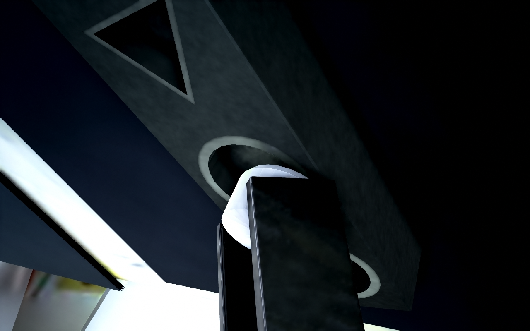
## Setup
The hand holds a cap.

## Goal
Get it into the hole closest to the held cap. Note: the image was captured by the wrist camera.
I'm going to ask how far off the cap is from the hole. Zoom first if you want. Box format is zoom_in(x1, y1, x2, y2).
zoom_in(220, 60, 480, 320)
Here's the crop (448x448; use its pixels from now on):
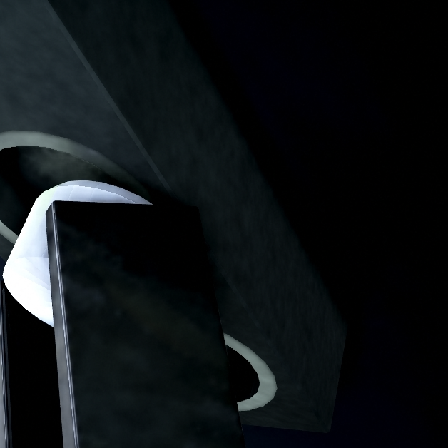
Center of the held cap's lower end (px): [113, 227]
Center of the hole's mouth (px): [62, 209]
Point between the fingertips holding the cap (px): [85, 256]
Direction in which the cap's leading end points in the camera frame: [0.37, -0.76, 0.53]
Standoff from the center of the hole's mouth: 2.0 mm
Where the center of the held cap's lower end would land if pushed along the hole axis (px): [117, 218]
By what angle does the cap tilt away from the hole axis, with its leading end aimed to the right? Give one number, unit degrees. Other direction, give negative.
0
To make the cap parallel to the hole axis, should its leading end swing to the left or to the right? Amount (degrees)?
0 degrees
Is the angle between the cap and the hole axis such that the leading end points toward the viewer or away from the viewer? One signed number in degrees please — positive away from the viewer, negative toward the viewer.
-4
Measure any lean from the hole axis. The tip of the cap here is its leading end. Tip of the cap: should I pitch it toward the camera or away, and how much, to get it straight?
Away, 4°
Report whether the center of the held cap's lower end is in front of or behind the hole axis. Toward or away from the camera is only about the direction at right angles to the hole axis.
In front
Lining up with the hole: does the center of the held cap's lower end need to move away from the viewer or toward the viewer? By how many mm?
Away, 4.9 mm
